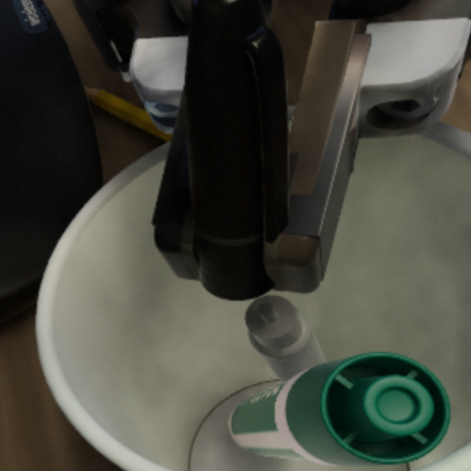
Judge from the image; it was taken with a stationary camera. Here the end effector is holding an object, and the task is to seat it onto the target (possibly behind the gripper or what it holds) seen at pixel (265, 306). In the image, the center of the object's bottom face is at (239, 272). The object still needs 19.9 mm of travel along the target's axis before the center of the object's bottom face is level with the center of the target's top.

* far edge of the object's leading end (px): (235, 245)
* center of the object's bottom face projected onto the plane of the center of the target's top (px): (249, 331)
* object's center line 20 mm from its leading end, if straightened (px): (225, 195)
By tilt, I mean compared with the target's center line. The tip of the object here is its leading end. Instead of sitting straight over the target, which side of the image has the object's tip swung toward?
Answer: Left
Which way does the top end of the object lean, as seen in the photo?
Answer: Right
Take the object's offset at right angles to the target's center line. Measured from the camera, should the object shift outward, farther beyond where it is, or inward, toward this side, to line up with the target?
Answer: Outward
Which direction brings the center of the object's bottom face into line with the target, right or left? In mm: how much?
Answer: 3.2 mm right
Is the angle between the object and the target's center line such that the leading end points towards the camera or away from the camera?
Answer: towards
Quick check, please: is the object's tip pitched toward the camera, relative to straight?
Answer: Yes
